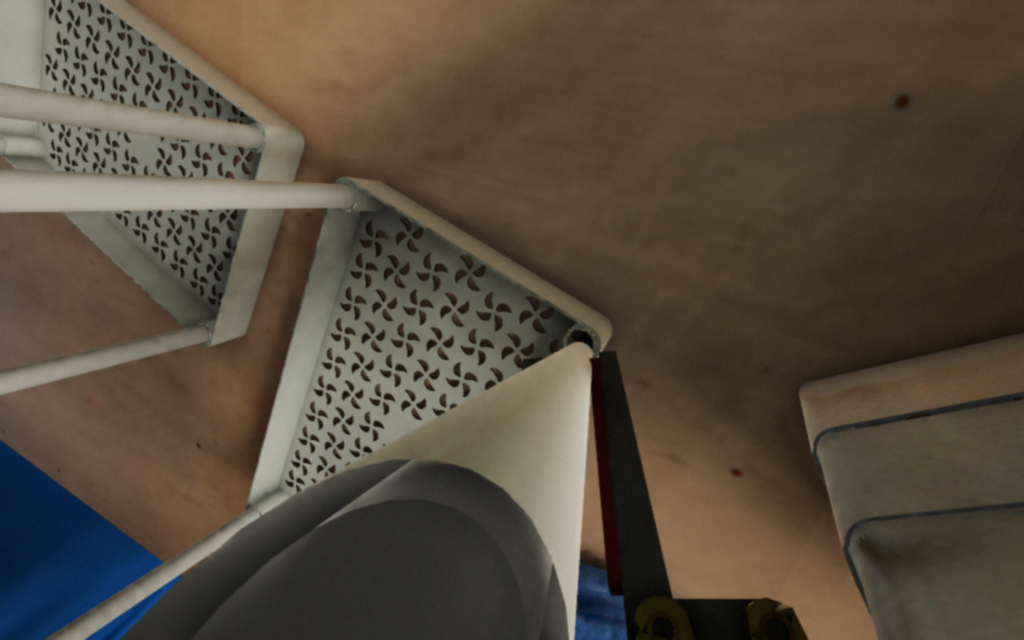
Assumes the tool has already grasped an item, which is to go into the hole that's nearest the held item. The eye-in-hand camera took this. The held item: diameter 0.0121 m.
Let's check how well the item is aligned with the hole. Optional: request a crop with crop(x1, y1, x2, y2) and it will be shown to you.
crop(520, 300, 620, 400)
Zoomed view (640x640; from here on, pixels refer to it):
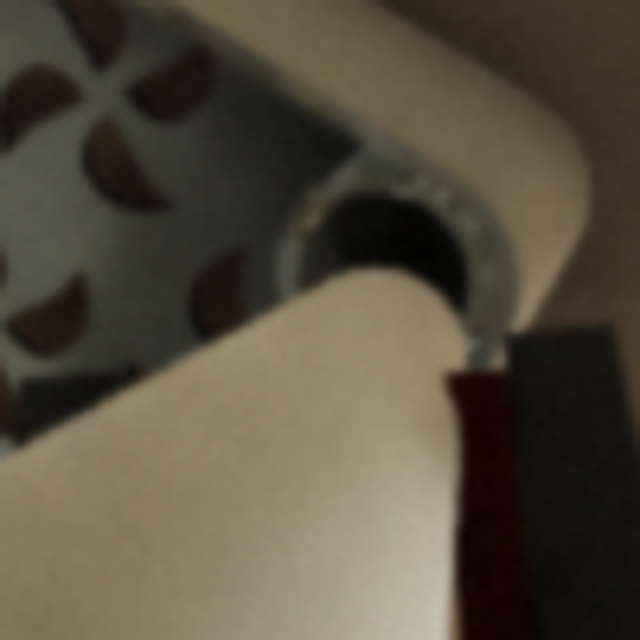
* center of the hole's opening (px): x=381, y=277
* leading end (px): x=376, y=356
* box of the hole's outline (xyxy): [298, 194, 466, 360]
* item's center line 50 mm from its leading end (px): x=344, y=405
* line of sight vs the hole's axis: 23°
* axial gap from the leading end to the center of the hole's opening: 10.4 mm
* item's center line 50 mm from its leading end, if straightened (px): x=114, y=627
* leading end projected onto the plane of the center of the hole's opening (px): x=417, y=314
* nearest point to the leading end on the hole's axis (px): x=339, y=318
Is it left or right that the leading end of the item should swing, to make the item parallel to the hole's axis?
right
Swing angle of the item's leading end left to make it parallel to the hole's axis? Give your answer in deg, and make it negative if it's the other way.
-13
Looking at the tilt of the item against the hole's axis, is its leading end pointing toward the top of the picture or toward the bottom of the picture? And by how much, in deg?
down, 15°
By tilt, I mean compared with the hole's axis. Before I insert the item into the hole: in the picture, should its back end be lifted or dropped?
Dropped
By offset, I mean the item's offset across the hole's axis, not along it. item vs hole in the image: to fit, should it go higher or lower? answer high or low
high
